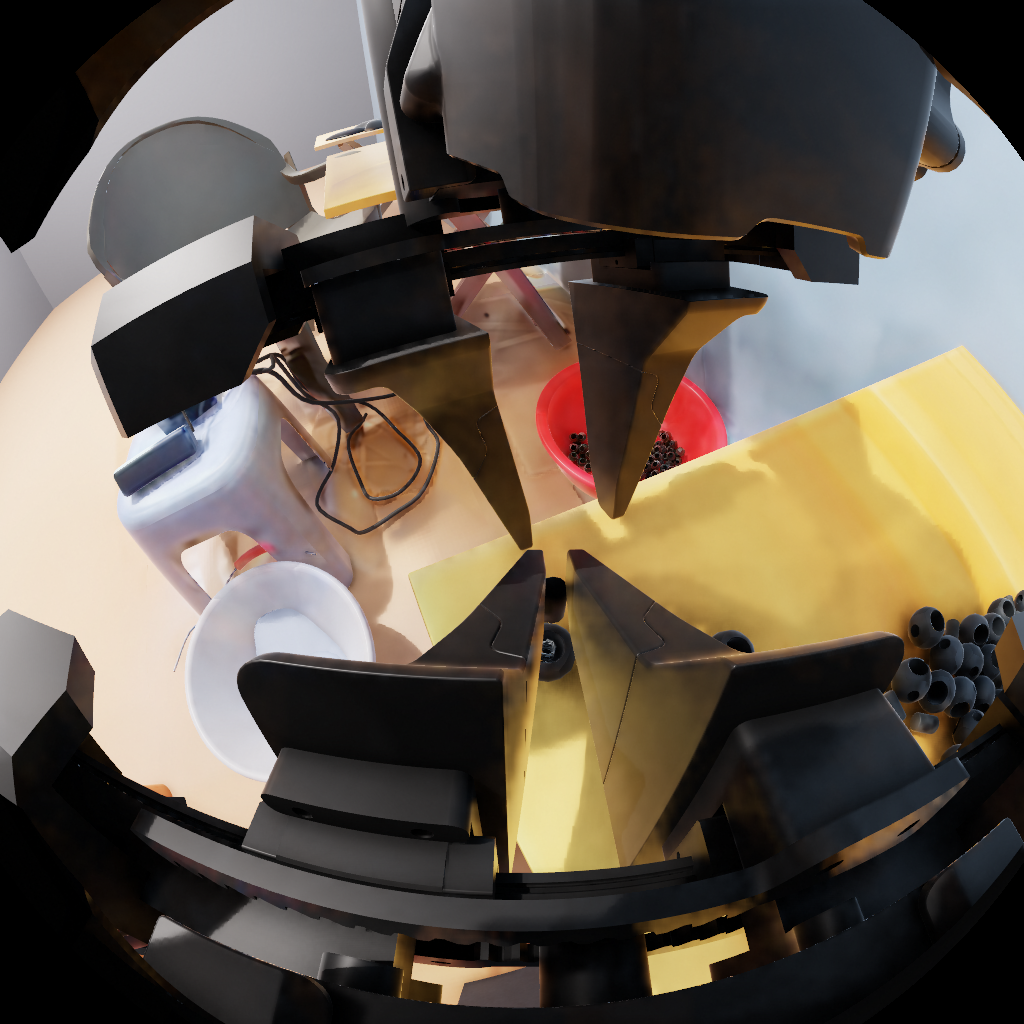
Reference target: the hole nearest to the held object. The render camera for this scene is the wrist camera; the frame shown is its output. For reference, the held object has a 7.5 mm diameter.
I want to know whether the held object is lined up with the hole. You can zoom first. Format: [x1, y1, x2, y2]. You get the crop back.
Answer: [450, 530, 600, 680]
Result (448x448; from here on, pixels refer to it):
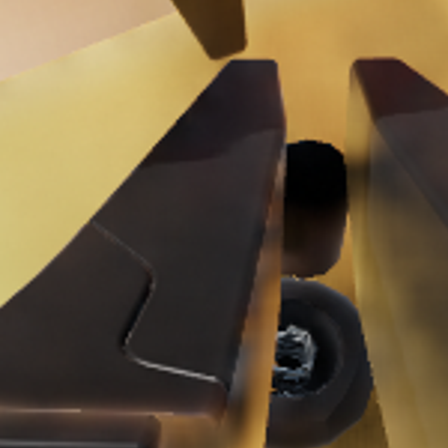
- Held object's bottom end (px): [301, 246]
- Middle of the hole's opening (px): [292, 348]
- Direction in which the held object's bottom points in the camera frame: [0.01, 0.70, 0.71]
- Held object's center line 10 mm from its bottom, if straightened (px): [307, 211]
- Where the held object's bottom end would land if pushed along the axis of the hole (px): [300, 257]

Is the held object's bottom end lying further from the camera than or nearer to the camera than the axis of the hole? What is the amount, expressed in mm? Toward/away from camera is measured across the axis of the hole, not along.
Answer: 9 mm further

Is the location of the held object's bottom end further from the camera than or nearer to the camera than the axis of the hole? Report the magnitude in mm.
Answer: 9 mm further

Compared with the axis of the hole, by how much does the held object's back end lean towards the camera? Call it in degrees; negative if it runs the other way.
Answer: -12.9

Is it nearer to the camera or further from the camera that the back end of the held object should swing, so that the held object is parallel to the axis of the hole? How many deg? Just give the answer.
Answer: 12.9 degrees nearer
